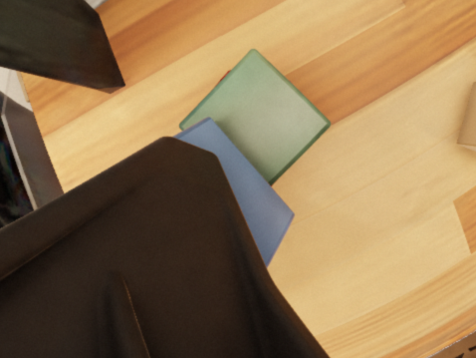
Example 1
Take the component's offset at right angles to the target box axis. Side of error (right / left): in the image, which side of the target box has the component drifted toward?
Left
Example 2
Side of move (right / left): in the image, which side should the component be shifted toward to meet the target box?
Right
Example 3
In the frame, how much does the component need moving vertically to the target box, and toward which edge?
17.3 mm, toward the top edge
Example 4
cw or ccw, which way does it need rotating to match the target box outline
ccw
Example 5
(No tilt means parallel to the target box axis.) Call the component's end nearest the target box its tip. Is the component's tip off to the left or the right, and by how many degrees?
The right, 14°
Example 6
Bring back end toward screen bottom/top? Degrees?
Toward screen top, 15°
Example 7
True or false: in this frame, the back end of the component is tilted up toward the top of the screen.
False
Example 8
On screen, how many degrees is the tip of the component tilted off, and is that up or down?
15°, up
